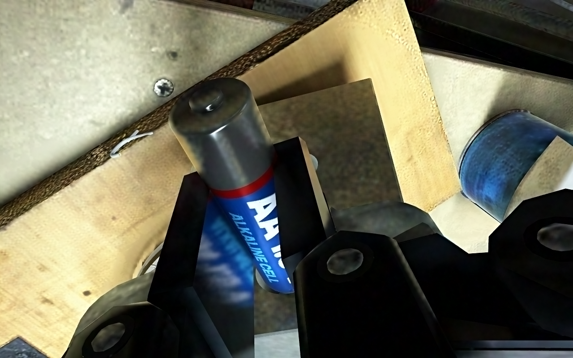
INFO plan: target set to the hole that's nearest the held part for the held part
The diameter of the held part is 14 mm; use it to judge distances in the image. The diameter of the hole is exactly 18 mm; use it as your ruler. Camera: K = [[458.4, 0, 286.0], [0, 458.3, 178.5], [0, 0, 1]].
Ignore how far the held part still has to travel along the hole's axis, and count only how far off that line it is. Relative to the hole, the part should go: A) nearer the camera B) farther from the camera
B

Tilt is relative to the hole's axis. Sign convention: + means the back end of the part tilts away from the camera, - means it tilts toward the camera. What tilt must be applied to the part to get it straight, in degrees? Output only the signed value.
+8
